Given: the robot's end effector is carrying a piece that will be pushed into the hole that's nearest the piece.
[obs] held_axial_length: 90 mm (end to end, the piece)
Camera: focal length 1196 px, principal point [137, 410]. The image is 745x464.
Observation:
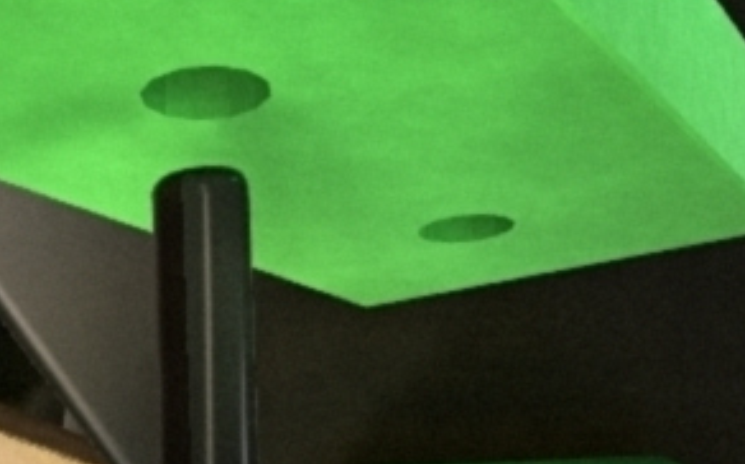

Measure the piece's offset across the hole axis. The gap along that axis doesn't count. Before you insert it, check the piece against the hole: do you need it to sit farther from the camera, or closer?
Farther
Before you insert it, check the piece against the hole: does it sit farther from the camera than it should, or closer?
Closer
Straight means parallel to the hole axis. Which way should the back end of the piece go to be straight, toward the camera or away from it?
Toward the camera, by 9.2°.
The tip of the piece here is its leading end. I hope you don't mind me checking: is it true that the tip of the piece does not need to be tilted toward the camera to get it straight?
Yes
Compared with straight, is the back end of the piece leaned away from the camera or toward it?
Away from the camera
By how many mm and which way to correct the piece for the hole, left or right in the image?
1 mm right
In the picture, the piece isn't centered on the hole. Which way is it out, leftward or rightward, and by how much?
Leftward, 1 mm
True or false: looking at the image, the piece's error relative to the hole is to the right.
False
